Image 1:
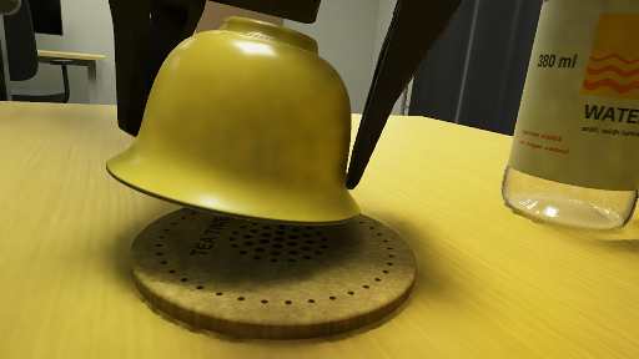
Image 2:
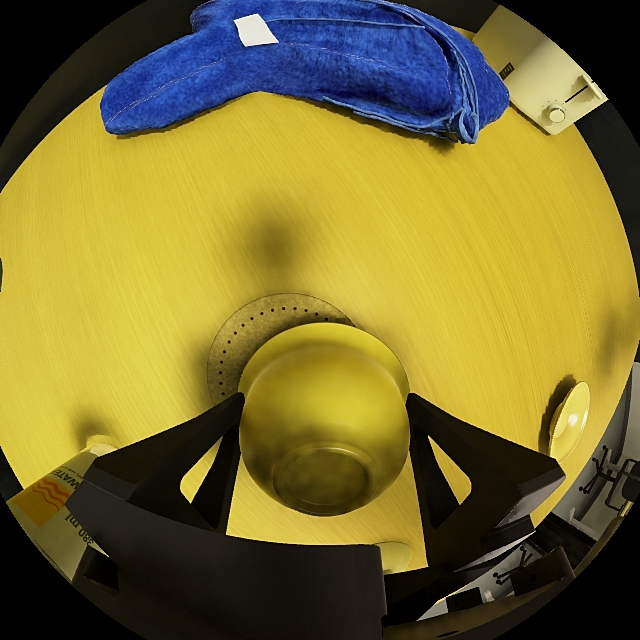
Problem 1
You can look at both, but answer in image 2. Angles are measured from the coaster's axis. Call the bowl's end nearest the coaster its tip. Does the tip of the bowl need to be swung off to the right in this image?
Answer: No.

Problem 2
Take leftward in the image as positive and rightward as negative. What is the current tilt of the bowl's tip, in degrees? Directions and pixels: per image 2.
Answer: -9°

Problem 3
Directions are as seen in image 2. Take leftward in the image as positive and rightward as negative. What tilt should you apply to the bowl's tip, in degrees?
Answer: 9°

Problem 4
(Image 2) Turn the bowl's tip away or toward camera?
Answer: away

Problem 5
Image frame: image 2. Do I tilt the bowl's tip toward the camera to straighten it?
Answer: No.

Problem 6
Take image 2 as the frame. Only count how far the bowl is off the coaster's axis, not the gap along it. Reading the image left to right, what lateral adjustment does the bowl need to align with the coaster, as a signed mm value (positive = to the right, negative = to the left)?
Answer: -14 mm

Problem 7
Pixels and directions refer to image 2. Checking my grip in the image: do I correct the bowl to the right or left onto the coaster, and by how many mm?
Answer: Left, 14 mm

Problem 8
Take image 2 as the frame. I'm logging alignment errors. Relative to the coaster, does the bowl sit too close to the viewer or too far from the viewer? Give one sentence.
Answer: It sits too far from the viewer.

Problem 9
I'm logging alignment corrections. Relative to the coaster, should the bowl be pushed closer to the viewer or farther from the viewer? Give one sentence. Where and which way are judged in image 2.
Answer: It should be pushed closer to the viewer.
